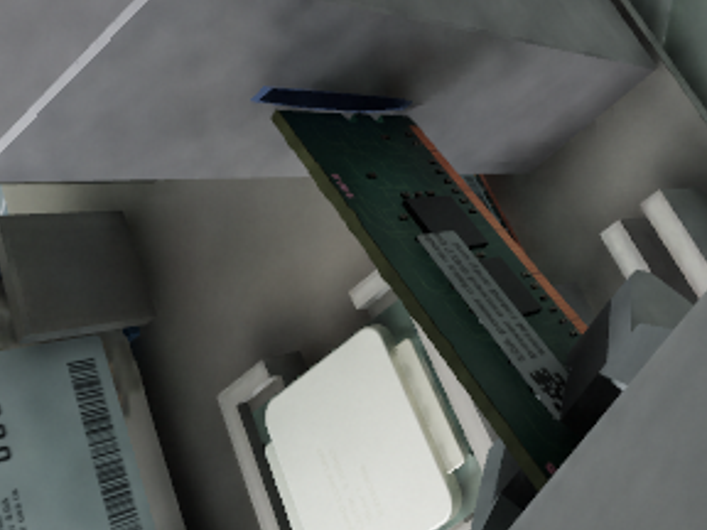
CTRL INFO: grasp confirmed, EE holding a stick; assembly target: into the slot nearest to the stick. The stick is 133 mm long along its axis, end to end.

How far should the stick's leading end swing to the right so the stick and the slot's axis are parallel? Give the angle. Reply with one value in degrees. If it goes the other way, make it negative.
10.2
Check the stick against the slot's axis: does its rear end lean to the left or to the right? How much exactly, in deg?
10.2° right
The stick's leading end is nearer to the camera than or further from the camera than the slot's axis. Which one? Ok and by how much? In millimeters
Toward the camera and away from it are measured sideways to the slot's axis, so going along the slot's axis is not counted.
3.7 mm further
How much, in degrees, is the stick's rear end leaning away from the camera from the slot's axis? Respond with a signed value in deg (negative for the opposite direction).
-7.6
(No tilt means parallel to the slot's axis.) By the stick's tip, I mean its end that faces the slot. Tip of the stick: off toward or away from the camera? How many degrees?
Away, 7.6°
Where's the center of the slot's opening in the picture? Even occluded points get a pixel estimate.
(338, 101)
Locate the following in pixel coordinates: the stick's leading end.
(345, 116)
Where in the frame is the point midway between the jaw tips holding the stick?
(614, 383)
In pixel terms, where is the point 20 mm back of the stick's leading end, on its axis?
(420, 211)
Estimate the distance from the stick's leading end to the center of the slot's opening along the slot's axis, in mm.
1.0
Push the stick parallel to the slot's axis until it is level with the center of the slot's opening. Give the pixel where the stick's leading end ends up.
(342, 110)
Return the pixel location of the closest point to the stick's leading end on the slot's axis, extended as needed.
(341, 107)
